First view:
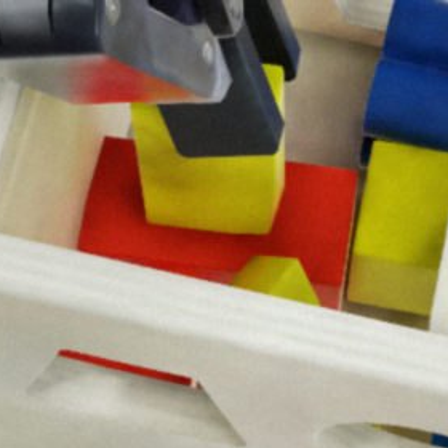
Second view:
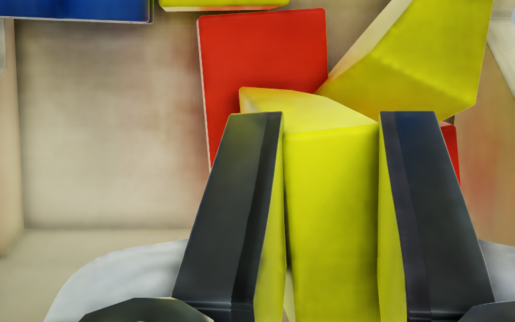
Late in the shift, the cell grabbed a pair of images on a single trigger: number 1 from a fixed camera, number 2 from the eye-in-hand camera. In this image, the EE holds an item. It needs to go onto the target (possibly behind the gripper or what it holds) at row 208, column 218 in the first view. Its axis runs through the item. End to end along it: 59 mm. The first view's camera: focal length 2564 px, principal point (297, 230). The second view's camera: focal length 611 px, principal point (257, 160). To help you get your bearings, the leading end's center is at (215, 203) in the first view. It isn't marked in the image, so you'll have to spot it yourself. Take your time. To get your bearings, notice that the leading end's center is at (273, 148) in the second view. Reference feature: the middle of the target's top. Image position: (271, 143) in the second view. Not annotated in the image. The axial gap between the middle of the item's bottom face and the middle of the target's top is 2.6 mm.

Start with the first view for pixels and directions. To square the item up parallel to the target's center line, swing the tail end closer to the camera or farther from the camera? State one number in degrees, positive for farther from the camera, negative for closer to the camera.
+0.8
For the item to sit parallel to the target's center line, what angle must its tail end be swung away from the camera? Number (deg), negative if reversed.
+0.8
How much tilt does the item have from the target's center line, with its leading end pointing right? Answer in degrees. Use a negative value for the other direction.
+0.8
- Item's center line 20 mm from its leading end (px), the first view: (213, 167)
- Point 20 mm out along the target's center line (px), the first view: (218, 170)
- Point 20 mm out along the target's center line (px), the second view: (284, 161)
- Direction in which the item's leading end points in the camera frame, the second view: [-0.13, -0.21, 0.97]
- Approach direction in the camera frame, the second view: [-0.11, -0.20, 0.97]
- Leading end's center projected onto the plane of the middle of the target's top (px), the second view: (272, 146)
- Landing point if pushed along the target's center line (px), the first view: (215, 208)
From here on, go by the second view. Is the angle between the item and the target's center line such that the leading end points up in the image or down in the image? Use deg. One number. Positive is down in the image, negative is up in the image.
-0.6
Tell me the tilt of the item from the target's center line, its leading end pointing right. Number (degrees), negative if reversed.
-0.9
